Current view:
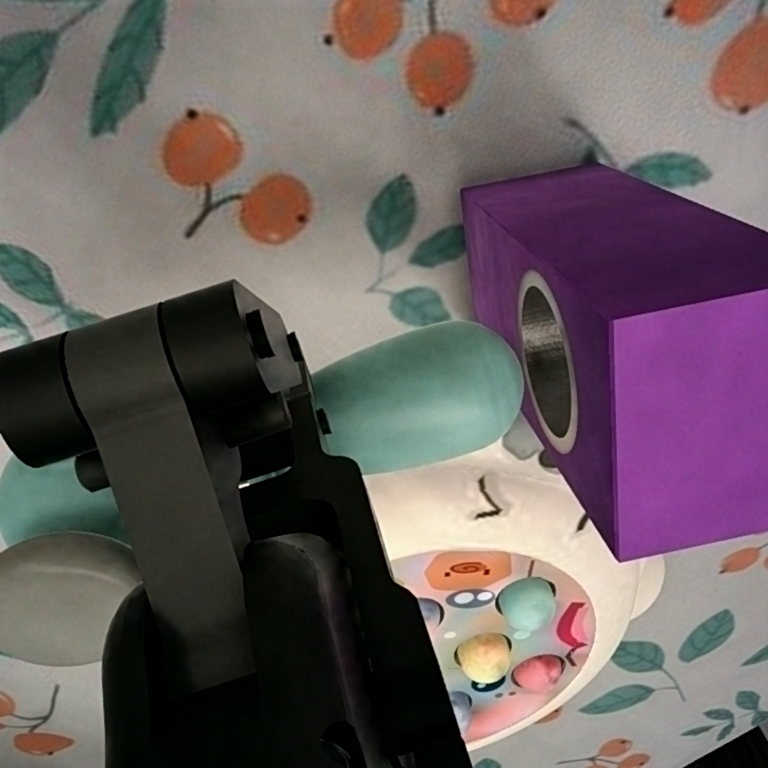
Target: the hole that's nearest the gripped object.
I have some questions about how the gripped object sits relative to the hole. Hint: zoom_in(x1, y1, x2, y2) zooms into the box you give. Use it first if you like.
zoom_in(290, 140, 690, 540)
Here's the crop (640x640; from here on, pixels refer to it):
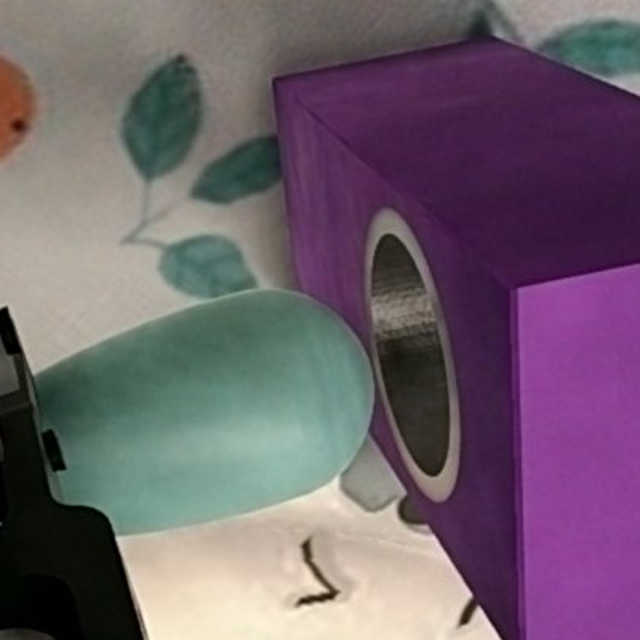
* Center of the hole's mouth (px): (407, 356)
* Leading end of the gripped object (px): (367, 365)
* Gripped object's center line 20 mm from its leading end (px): (244, 402)
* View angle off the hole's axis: 75°
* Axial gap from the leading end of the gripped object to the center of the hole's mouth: 6.9 mm
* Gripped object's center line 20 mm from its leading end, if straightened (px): (241, 390)
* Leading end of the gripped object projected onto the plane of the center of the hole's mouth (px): (411, 356)
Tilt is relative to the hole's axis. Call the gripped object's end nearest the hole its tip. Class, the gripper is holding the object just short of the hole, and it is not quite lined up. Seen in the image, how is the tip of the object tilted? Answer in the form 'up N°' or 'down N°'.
up 5°
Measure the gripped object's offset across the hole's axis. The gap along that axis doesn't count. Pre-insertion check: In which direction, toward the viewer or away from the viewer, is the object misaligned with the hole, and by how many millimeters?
Toward the viewer, 2.1 mm
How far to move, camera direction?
2.1 mm away from the camera.
